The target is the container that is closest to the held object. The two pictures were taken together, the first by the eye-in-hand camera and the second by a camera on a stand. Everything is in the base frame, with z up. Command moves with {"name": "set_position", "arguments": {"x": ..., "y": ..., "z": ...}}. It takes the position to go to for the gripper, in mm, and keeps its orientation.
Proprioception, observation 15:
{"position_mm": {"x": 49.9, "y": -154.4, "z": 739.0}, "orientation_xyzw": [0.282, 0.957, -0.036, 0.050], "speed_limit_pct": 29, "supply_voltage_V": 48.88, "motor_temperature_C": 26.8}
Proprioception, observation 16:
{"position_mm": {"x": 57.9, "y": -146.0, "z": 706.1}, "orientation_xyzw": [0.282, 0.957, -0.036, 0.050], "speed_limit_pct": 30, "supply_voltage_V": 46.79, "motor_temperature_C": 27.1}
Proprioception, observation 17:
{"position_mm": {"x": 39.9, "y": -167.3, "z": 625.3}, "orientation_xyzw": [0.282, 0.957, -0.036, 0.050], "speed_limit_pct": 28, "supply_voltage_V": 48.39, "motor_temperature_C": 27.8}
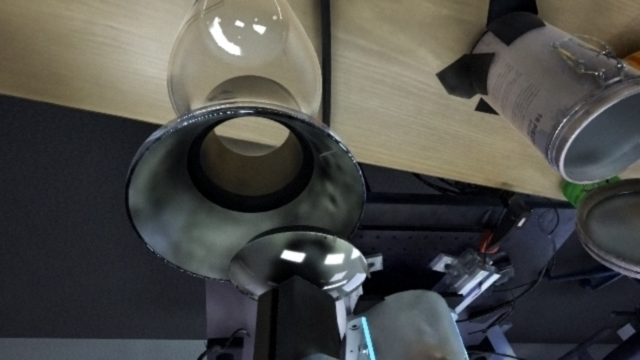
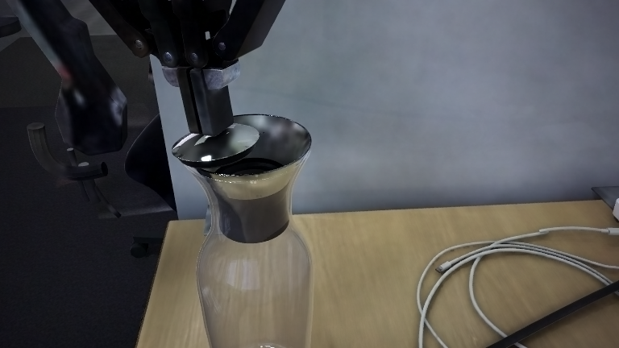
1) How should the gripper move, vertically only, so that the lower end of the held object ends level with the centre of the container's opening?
{"name": "set_position", "arguments": {"x": 39.9, "y": -167.3, "z": 619.9}}
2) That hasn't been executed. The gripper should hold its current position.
{"name": "set_position", "arguments": {"x": 39.9, "y": -167.3, "z": 625.3}}
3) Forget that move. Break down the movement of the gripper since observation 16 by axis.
{"x": -18.0, "y": -21.3, "z": -80.8}
